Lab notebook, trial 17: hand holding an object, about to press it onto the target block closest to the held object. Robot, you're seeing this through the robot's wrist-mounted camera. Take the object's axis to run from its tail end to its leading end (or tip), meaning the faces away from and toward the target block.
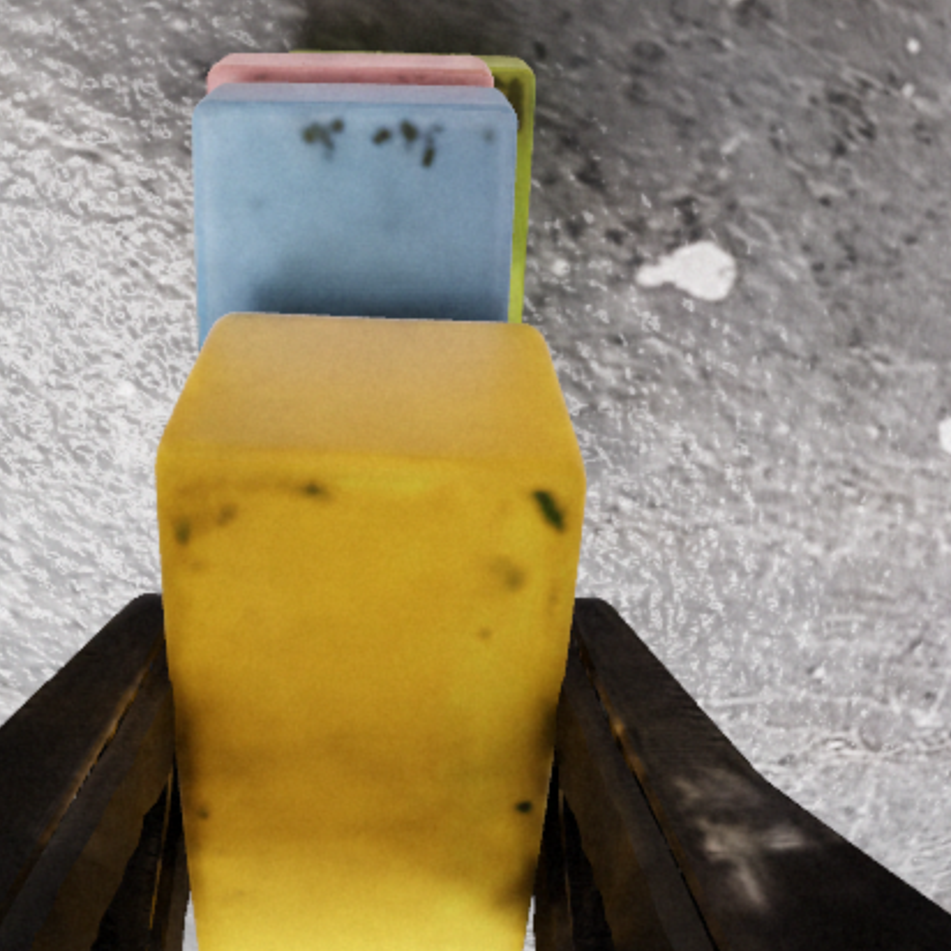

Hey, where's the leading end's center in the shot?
(370, 595)
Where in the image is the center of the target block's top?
(350, 428)
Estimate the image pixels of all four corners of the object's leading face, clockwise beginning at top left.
(217, 305), (542, 317), (494, 812), (235, 802)
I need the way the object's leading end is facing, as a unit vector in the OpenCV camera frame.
[-0.01, -0.23, 0.97]
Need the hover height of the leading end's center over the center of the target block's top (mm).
3 mm
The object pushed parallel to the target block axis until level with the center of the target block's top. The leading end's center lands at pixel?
(371, 577)
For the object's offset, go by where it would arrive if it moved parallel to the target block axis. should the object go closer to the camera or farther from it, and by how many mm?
closer to the camera, 16 mm
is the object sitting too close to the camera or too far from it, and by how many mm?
too far from the camera, 16 mm
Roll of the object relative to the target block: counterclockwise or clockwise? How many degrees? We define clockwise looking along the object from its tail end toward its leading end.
clockwise, 1°
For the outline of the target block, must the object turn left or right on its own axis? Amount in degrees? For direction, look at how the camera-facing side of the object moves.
left, 1°
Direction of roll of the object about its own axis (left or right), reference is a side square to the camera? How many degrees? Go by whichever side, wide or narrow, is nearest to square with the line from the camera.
left, 1°
